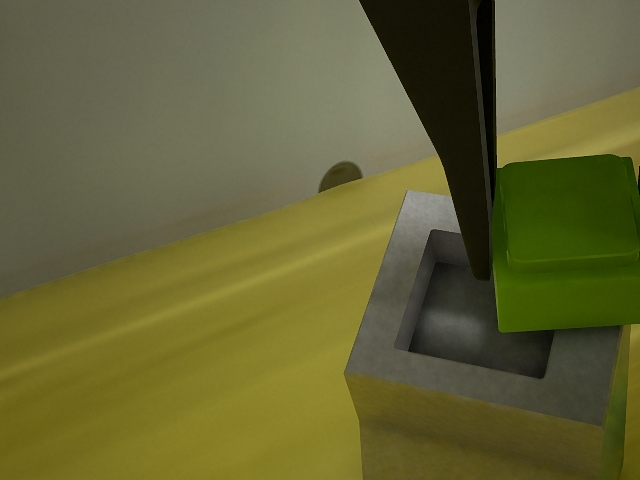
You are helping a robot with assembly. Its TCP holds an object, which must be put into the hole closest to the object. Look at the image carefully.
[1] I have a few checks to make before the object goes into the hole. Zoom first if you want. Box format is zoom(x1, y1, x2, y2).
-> zoom(260, 80, 640, 460)
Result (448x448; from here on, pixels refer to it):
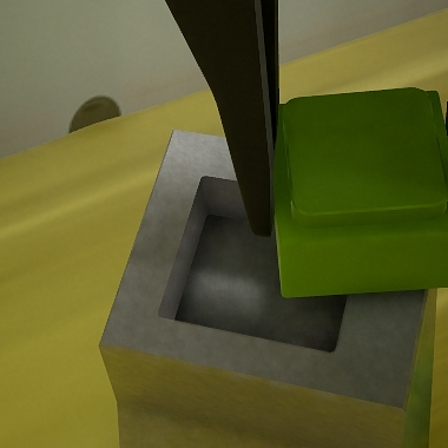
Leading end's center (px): [358, 222]
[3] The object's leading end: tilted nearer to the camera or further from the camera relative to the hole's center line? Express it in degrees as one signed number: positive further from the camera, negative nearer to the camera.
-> 0
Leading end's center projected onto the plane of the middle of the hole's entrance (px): [358, 224]
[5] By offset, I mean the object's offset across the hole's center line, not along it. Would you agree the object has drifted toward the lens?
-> No
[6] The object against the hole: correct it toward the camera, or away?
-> toward the camera
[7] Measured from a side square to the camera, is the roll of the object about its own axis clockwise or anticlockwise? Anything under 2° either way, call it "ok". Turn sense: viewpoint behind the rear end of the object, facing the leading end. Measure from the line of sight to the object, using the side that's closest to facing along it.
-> Anticlockwise
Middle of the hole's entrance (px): [264, 258]
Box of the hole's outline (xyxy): [156, 175, 368, 353]
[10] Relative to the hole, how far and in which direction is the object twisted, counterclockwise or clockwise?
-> It's twisted 17° counterclockwise.
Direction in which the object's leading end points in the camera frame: [0.17, 0.57, 0.80]
